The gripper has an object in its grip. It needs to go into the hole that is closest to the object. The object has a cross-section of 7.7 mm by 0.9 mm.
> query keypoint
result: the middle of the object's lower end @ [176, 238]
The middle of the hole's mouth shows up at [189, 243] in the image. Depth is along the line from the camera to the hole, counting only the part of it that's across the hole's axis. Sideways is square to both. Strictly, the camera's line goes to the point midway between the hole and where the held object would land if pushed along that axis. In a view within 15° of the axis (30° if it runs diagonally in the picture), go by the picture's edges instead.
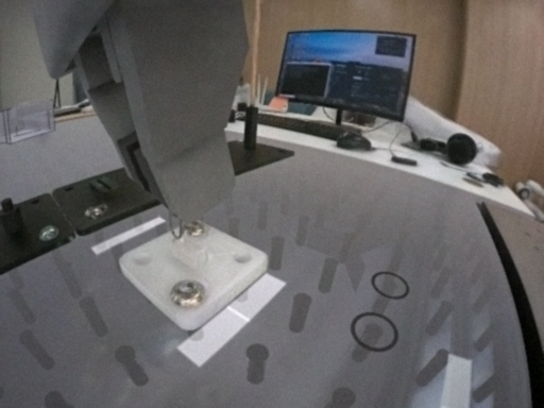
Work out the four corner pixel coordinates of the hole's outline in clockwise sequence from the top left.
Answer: [178, 239], [183, 236], [202, 247], [197, 250]
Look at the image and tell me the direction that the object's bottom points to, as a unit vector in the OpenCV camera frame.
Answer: [-0.14, 0.92, 0.36]
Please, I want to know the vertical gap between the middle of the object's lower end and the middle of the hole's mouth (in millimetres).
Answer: 3.1 mm
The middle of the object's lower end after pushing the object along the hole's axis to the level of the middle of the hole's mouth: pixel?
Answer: [177, 246]
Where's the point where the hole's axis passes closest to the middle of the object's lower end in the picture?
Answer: [188, 235]
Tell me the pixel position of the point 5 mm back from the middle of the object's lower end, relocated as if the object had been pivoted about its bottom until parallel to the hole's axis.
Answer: [174, 225]
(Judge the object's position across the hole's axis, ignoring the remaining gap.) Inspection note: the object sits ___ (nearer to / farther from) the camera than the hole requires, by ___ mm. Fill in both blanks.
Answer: Nearer to, 1.2 mm
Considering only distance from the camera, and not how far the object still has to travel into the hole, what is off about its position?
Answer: It is too close to the camera
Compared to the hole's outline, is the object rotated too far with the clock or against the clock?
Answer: with
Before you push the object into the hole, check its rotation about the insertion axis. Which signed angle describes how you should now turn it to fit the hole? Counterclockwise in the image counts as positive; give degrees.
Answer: +9.3°
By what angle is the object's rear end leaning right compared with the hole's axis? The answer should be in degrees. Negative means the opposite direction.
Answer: 4.0
